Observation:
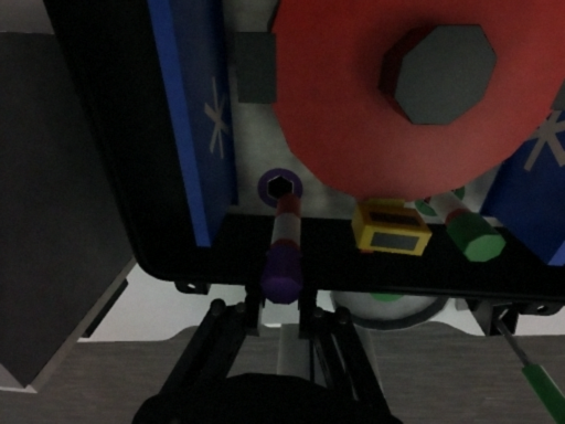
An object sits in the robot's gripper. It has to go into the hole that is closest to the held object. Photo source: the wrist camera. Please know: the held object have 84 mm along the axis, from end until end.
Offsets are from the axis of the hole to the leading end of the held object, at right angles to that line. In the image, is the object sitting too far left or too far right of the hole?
Right
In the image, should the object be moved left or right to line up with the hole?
Left
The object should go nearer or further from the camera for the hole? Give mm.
Nearer, 1.9 mm.
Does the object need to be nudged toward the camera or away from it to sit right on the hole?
Toward it
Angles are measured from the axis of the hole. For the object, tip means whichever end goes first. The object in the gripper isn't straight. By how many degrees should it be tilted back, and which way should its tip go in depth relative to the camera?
2°, tip away from the camera
